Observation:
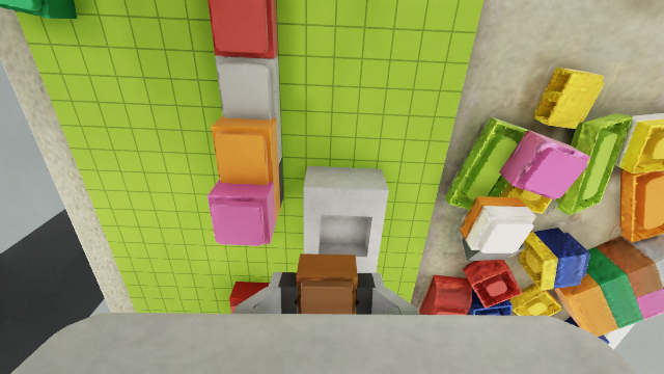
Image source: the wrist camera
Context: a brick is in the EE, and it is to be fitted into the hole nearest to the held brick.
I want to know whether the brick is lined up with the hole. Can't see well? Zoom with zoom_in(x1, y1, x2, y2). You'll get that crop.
zoom_in(230, 170, 410, 350)
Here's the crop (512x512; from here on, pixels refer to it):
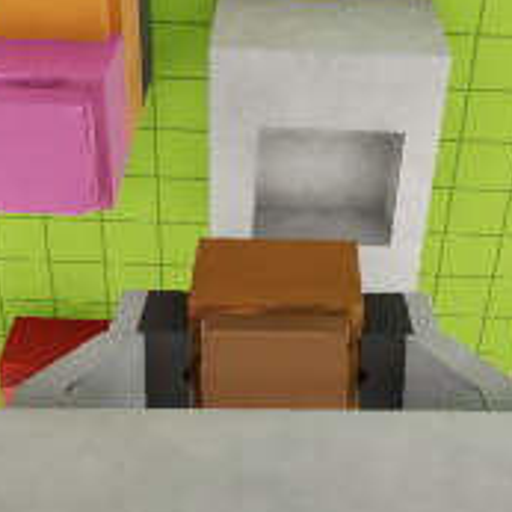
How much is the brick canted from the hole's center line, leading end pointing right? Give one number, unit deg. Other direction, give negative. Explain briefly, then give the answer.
Leading end at x=276, y=300
20 mm back along its center line: x=274, y=374
If it were straight, that would be at x=274, y=380
The difference has a component of 0.1 px left
At about 5.38 px/mm, that's 0.1 / 5.38 = 0.0 mm
Its back end leans asin(0.0 / 20) = 0° that way
=> 0
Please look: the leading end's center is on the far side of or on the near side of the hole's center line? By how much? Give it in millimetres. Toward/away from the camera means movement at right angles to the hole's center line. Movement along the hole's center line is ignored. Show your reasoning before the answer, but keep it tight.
Leading end at x=276, y=300, hole at x=325, y=189
Gap along the axis ≈ 29.0 mm
Pushed straight in, it lands at x=279, y=209
Its miss has a component of 20.4 px to the far side
Scale that way ≈ 3.37 px/mm
Offset = 20.4 / 3.37 = 6.1 mm
=> Far side, 6.1 mm
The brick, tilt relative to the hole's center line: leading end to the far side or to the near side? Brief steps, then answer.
If it were straight, the brick would be seen about 45° from end-on
It's seen about 41° from end-on
Its back end leans 45 - 41 = 4° to the near side, so its leading end points to the far side
=> Far side
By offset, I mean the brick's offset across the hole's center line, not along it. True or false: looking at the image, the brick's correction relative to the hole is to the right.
True
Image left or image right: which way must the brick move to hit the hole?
Image right
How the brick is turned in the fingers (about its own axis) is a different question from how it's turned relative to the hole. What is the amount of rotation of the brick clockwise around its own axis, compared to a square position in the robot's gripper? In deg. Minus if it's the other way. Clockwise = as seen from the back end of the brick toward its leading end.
0
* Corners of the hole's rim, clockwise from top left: x=254, y=126, x=405, y=132, x=390, y=247, x=251, y=241
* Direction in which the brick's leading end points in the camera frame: [0.01, -0.41, 0.91]
